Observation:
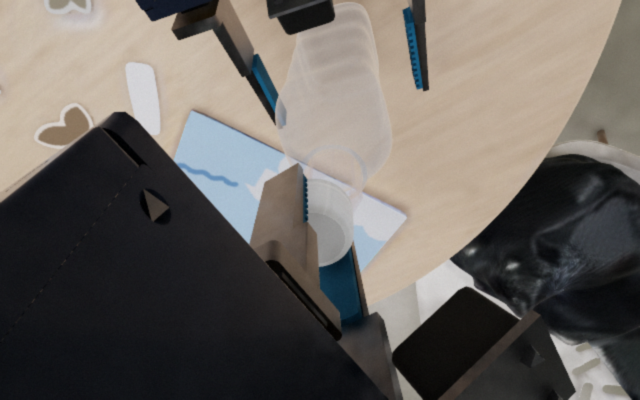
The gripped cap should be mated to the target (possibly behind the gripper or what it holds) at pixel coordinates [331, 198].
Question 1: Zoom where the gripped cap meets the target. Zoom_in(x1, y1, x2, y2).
zoom_in(210, 140, 380, 310)
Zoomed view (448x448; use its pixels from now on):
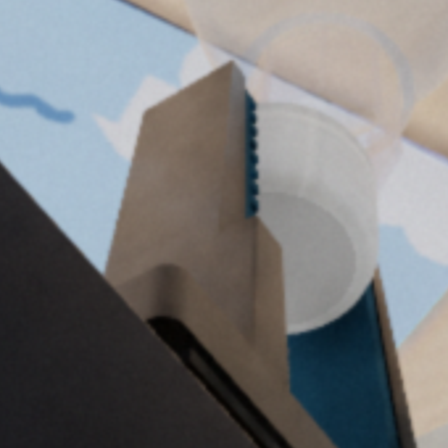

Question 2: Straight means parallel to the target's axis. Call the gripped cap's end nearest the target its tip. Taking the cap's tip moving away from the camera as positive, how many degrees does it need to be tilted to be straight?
-5°

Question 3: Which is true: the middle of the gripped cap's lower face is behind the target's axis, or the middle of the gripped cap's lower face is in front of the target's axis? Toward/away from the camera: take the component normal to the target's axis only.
behind

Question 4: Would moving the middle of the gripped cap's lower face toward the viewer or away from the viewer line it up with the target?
toward
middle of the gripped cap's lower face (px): (277, 178)
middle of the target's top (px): (319, 152)
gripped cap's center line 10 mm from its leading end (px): (273, 214)
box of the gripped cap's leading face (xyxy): [182, 97, 371, 252]
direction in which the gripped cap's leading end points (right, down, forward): [0.05, -0.55, 0.83]
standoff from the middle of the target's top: 4.3 mm
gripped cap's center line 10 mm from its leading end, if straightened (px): (273, 219)
